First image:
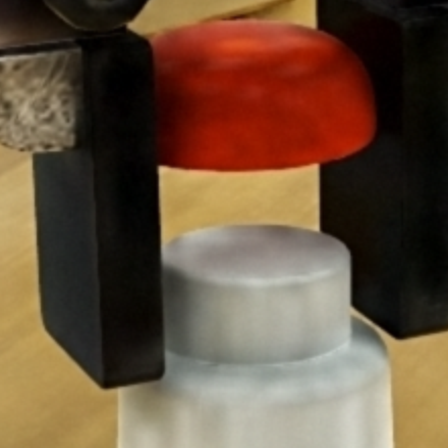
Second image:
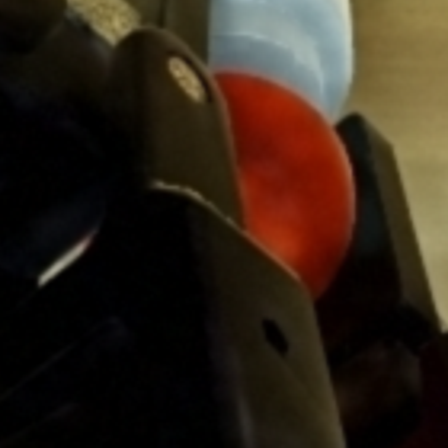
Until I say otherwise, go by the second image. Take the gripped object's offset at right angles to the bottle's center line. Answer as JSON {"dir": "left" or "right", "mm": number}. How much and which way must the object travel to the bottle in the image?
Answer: {"dir": "right", "mm": 1.6}
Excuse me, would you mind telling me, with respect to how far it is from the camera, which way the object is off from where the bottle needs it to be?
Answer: Too far from the camera
